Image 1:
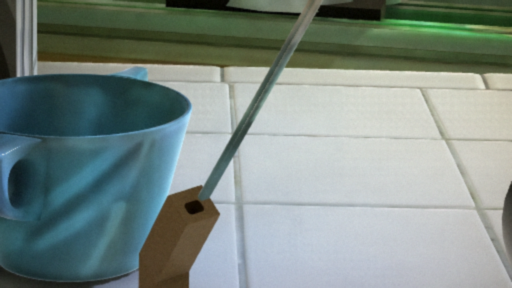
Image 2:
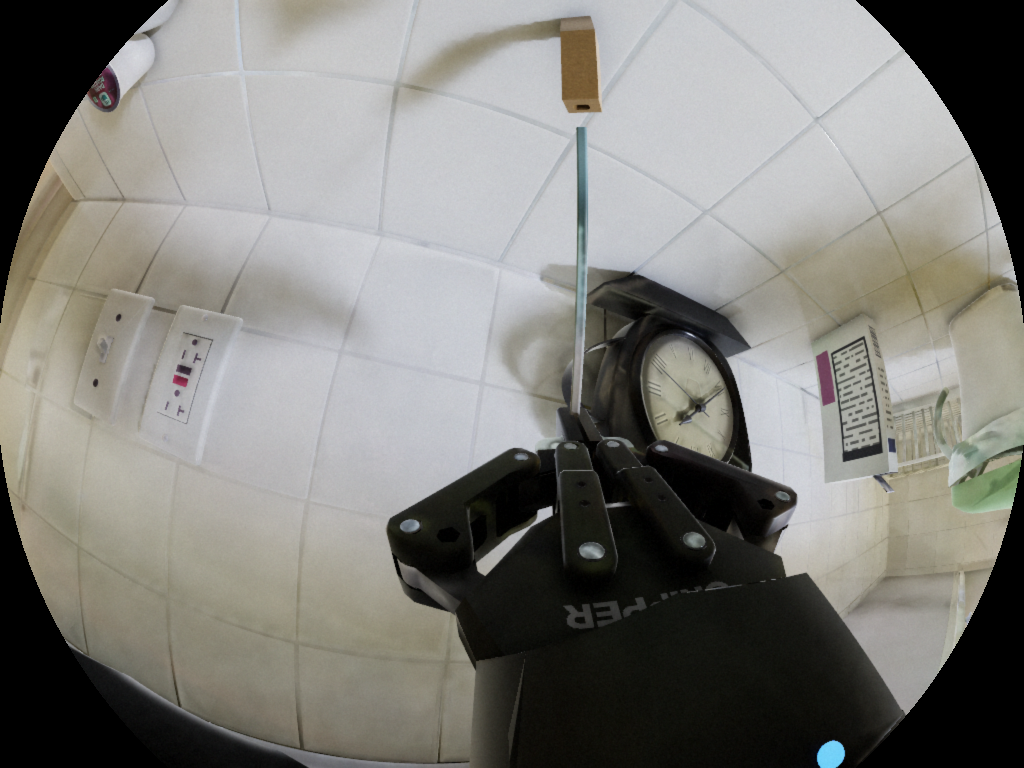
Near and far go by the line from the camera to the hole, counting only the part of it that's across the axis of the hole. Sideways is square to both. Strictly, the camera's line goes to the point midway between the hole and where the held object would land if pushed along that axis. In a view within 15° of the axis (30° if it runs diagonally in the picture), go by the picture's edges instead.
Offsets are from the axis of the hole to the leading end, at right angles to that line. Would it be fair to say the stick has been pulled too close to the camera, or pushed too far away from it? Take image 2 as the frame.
pushed
